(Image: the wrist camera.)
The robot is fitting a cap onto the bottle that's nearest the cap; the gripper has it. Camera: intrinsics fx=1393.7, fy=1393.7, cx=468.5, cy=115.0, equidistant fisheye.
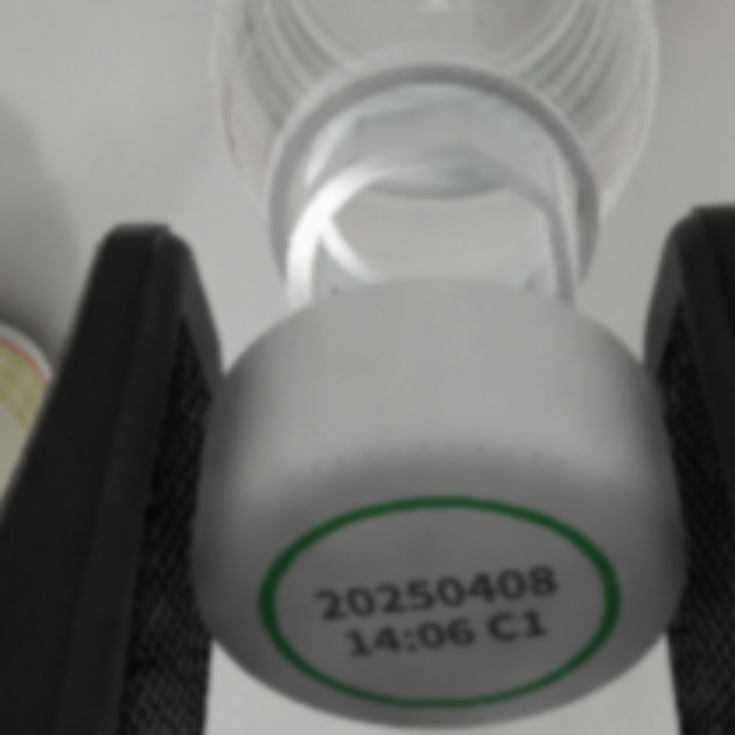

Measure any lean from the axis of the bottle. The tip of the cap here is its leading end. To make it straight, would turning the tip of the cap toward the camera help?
No

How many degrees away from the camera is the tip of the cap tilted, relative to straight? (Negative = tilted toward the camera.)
-14°
